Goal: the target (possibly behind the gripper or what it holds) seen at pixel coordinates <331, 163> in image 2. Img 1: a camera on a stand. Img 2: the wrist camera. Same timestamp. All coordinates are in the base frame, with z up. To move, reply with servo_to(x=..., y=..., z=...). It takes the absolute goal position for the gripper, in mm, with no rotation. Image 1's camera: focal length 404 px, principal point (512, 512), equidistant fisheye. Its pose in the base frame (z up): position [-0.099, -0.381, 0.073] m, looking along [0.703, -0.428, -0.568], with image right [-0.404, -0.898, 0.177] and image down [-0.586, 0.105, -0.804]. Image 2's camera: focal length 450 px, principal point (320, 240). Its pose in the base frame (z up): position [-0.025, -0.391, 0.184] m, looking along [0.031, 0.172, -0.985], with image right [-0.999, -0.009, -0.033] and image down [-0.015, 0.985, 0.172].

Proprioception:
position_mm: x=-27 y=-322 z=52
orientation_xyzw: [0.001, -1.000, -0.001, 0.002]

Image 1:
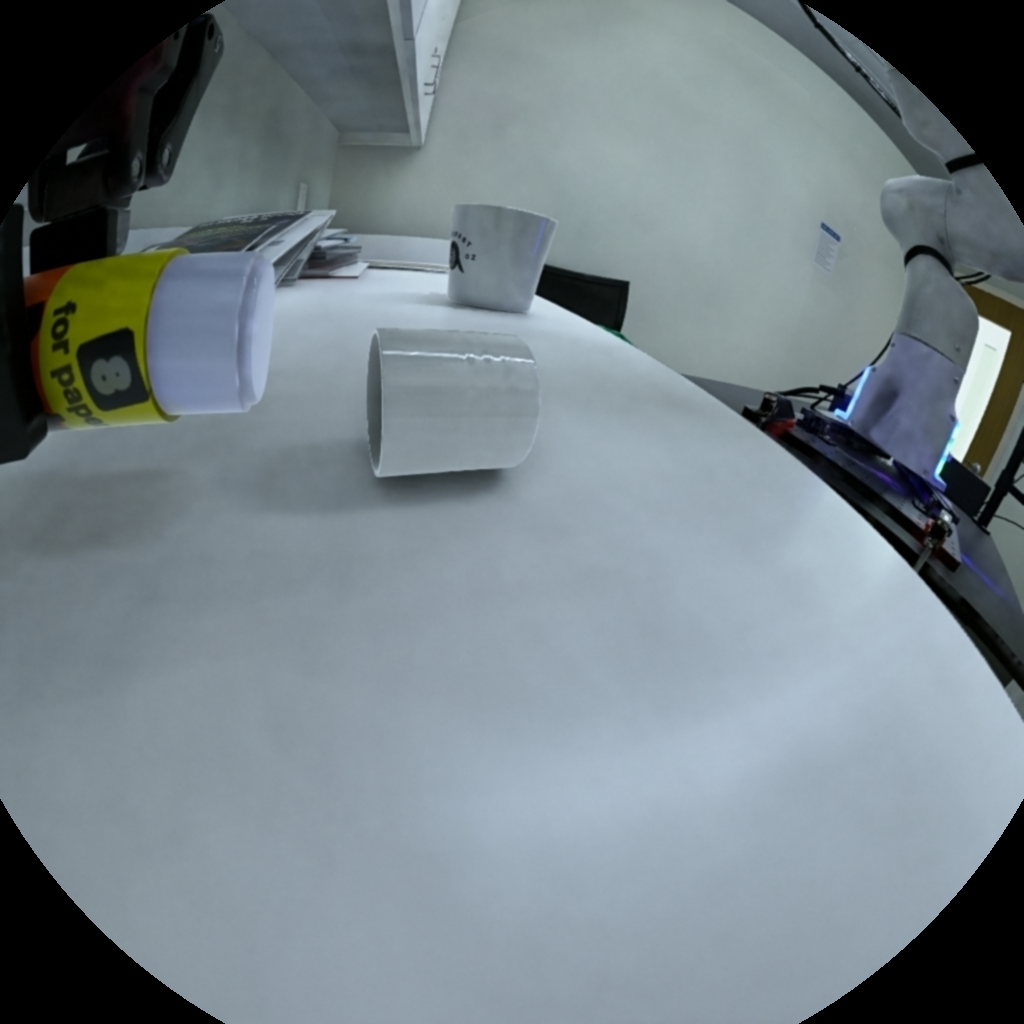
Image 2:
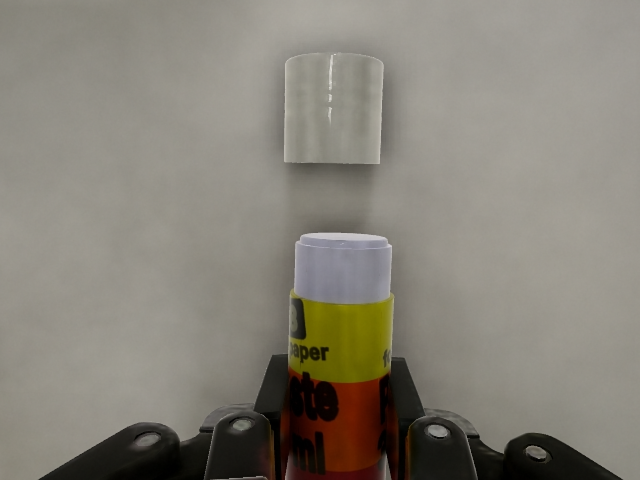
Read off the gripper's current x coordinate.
-27 mm

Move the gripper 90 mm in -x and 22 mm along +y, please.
servo_to(x=-117, y=-300, z=52)
